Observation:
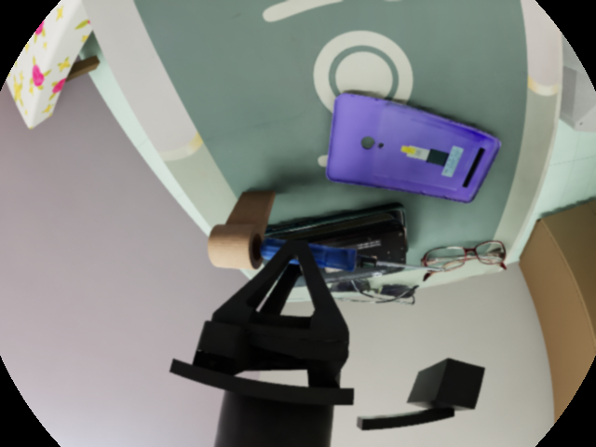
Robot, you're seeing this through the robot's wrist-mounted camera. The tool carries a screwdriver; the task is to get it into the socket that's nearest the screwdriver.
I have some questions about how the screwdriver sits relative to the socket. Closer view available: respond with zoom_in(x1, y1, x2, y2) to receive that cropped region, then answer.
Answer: zoom_in(230, 180, 360, 310)
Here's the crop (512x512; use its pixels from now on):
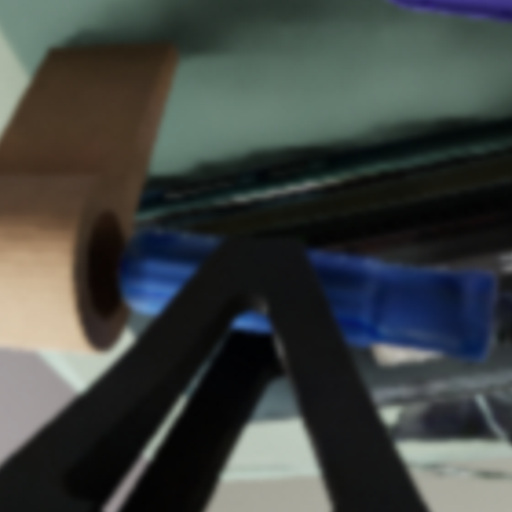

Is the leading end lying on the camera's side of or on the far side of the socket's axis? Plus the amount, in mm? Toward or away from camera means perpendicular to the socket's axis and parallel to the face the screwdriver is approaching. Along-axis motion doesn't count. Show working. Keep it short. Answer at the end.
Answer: Leading end at (129, 266), socket at (107, 265)
Gap along the axis ≈ 2.7 mm
Pushed straight in, it lands at (116, 266)
Its miss has a component of 8.6 px away from the camera
Scale that way ≈ 1.82 px/mm
Offset = 8.6 / 1.82 = 4.7 mm
=> Far side, 4.7 mm

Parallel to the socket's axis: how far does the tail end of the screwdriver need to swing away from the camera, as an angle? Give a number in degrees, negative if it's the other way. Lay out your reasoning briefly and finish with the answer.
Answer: If it were straight, the screwdriver would be seen about 71° from end-on
It's seen about 66° from end-on
Its tail end leans 71 - 66 = 5° towards the camera, so its leading end points away from the camera
=> 5

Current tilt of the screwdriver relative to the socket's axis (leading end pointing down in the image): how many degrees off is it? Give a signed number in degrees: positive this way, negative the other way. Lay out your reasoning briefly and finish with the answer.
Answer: Leading end at (129, 266)
50 mm back along its center line: (386, 303)
If it were straight, that would be at (391, 272)
The difference has a component of 31.2 px down in the image
At about 5.56 px/mm, that's 31.2 / 5.56 = 5.6 mm
Its tail end leans asin(5.6 / 50) = 6° that way, so its leading end points up in the image
=> -6

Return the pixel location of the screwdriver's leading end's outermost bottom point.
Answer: (124, 303)

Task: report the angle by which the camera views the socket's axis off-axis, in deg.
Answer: 69°

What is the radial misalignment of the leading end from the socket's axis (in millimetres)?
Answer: 4.7 mm
